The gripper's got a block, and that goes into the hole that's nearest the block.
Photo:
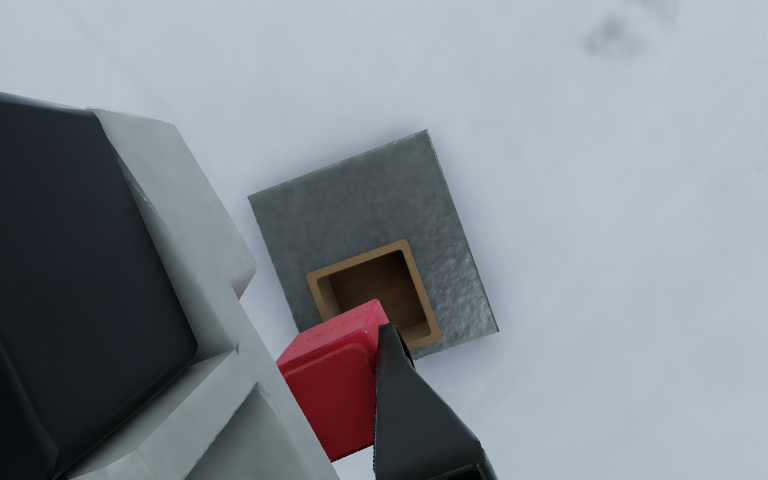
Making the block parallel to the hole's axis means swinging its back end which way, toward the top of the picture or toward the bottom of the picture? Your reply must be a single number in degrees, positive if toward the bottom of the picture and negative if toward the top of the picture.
-2
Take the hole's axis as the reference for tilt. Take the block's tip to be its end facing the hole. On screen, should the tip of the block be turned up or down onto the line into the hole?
down
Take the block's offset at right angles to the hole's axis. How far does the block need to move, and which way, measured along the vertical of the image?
12.9 mm toward the top
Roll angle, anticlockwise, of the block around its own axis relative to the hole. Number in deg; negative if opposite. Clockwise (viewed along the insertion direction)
6
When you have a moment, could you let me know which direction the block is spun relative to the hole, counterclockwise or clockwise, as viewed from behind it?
Counterclockwise
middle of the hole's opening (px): [373, 306]
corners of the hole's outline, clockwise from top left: [315, 279], [401, 248], [432, 334], [346, 363]
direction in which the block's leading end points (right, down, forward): [0.08, -0.11, 0.99]
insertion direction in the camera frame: [0.05, -0.07, 1.00]
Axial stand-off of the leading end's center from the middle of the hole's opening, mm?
Hard to tell from nearly end-on: about 9 to 31 mm. A side view would settle it.
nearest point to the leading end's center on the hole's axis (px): [368, 320]
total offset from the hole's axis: 13.6 mm
